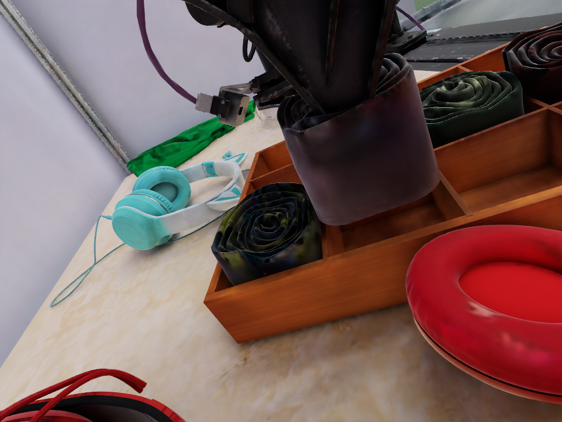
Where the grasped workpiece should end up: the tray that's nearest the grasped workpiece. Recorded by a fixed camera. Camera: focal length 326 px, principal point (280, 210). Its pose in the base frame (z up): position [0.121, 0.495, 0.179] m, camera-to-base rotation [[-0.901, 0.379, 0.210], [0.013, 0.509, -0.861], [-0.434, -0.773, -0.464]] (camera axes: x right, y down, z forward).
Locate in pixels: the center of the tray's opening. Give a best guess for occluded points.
(379, 201)

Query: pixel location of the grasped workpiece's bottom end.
(371, 183)

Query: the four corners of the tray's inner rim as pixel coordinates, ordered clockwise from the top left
(322, 192), (422, 155), (465, 214), (327, 257)

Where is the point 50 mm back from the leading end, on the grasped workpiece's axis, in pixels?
(345, 119)

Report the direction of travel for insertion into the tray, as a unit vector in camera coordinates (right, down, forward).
[0.43, 0.77, 0.46]

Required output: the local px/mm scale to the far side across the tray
0.8

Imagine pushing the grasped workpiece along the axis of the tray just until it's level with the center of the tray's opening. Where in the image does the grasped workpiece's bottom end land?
(375, 196)

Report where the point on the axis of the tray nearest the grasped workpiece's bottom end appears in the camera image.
(375, 188)

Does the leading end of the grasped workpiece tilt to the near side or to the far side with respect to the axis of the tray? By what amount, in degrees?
Near side, 0.5°

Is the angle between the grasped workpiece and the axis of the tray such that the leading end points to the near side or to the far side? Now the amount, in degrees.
Near side, 0.5°

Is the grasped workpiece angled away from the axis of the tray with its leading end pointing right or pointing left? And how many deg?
Right, 0.8°

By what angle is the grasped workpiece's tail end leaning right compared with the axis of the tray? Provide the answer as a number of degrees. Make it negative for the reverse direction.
-0.8

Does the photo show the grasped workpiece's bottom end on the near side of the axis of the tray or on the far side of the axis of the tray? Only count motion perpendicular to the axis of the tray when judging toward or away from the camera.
Far side

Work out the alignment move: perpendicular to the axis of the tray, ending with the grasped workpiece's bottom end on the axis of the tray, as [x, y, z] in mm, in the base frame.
[-0.6, 8.1, 0.0]

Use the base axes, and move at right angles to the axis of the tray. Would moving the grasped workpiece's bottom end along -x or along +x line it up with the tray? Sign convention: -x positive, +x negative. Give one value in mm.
0.6

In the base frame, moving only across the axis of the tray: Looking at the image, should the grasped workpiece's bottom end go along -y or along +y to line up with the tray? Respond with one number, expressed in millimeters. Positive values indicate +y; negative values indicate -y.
8.1

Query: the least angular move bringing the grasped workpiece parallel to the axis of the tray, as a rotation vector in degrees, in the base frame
[-1, -1, 0]

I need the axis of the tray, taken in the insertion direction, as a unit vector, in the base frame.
[0.00, 0.00, -1.00]

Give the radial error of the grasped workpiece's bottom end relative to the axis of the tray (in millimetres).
8.1 mm
